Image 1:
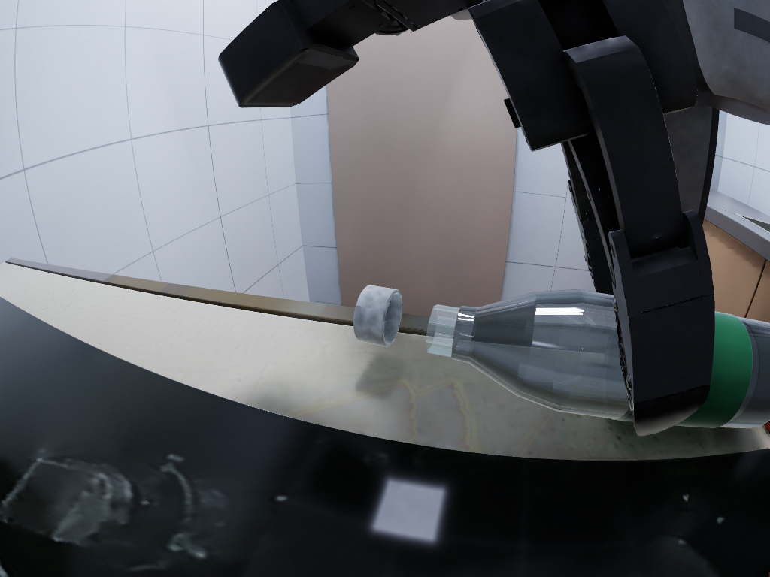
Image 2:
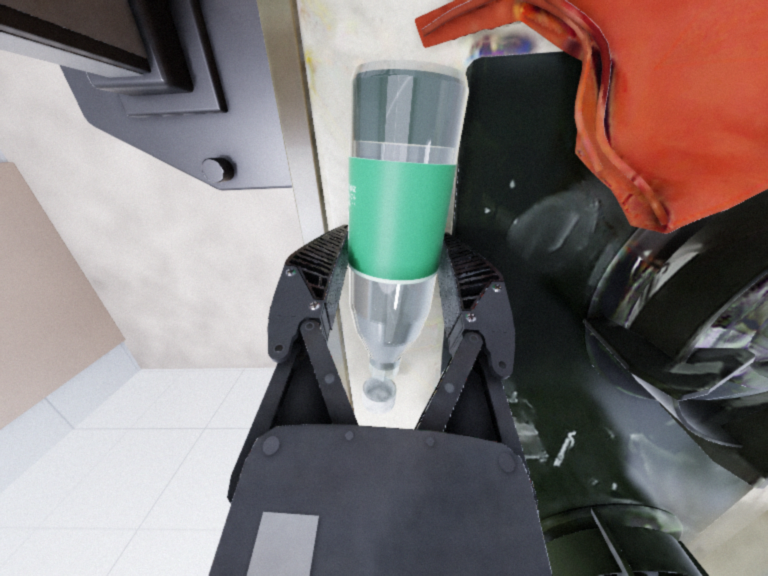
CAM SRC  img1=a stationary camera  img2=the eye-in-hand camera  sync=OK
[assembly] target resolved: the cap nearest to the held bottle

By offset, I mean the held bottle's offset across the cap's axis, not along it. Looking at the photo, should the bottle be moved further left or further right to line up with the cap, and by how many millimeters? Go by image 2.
Further left, 1.9 mm
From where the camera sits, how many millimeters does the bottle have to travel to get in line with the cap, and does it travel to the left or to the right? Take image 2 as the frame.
1.9 mm, to the left
